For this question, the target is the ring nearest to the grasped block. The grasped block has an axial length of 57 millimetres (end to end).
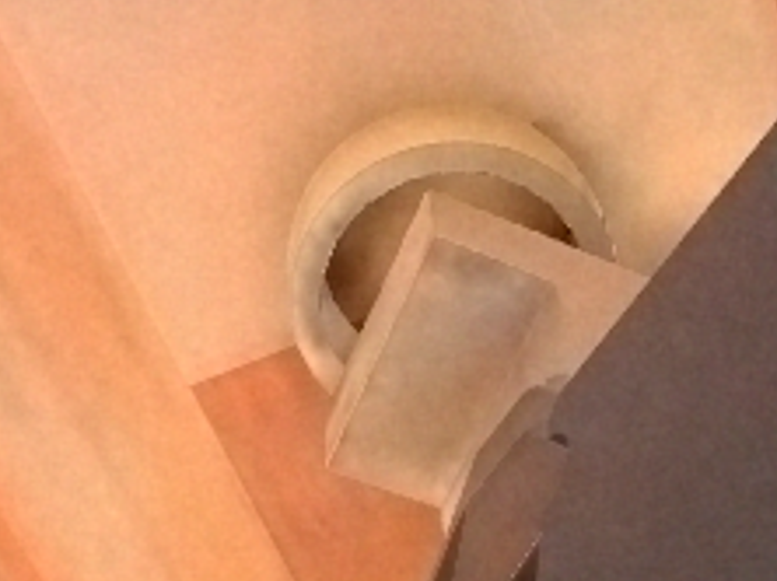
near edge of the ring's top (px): (421,143)
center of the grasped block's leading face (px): (490,344)
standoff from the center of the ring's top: 12.2 mm
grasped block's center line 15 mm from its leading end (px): (502,402)
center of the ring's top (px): (457,299)
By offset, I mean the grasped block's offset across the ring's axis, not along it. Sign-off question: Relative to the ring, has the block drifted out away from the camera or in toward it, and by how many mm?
Out away from the camera, 1.1 mm
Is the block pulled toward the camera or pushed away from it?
pushed
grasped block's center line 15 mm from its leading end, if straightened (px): (505,402)
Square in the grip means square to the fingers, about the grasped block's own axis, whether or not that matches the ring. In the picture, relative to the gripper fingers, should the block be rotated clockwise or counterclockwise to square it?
It should be rotated clockwise.
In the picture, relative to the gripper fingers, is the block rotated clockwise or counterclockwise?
It's rotated counterclockwise.
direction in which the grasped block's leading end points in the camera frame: [-0.15, -0.40, 0.90]
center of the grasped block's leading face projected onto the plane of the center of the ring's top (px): (480,302)
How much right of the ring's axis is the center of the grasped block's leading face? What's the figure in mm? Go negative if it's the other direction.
2.8
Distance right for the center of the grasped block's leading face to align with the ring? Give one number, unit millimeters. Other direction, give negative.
-2.8
